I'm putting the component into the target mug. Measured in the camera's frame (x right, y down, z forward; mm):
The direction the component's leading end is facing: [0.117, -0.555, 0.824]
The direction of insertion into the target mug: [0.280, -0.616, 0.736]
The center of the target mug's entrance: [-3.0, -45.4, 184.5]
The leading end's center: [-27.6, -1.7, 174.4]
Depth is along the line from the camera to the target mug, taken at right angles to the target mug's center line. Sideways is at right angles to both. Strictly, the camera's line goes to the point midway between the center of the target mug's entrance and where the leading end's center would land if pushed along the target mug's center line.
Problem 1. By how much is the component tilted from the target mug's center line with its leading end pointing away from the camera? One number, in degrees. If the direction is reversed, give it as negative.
10.0
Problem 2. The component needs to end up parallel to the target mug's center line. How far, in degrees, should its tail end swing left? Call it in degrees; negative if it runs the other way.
5.1
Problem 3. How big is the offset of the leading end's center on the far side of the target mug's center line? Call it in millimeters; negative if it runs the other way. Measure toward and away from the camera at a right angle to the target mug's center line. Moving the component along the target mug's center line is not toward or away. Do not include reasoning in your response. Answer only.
30
